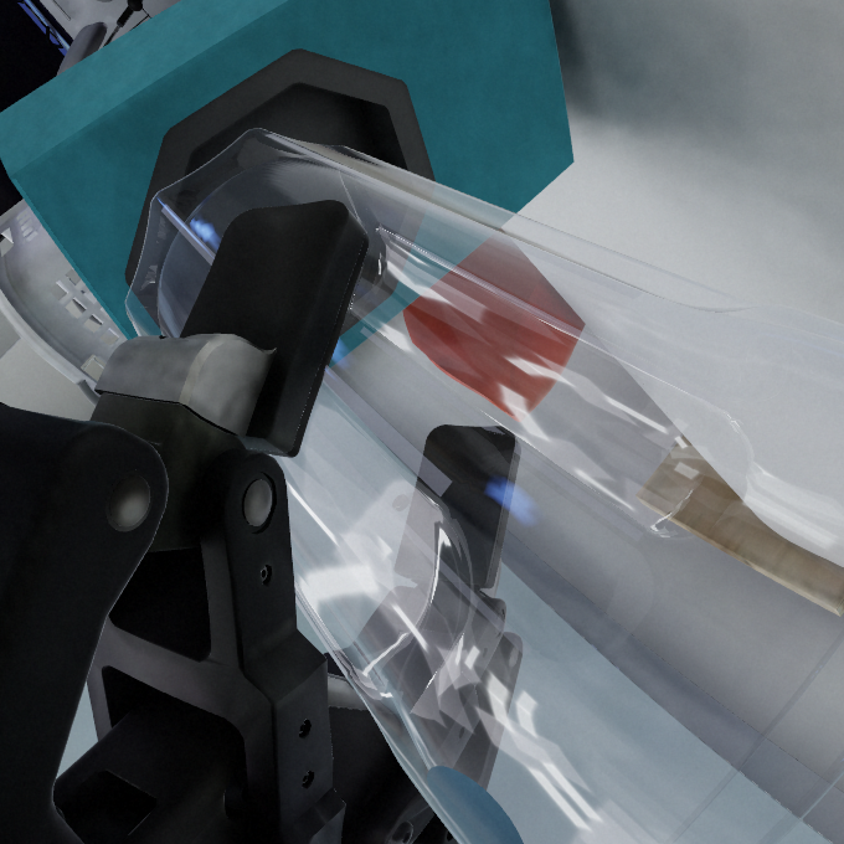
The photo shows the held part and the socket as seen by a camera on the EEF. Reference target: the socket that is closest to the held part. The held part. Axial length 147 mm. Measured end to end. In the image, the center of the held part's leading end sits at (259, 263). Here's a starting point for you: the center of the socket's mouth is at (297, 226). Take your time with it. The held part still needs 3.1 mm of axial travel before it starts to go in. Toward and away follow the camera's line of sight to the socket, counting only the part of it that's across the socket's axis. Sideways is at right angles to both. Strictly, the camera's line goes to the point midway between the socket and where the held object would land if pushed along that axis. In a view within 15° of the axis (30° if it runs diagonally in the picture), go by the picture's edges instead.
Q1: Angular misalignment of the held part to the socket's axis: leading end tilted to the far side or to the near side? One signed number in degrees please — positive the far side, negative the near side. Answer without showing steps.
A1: 2
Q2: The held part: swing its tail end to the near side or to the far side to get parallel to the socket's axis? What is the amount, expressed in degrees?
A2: Far side, 2°
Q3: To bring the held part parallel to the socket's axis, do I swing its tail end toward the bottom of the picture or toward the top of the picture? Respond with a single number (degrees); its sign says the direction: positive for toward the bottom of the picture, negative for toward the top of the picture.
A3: 1
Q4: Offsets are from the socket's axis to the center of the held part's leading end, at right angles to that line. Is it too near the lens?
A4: Yes
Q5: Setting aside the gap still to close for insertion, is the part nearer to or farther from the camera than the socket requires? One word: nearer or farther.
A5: nearer
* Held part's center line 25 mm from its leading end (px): (314, 311)
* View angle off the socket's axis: 42°
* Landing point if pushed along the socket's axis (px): (253, 257)
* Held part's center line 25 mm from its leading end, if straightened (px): (315, 314)
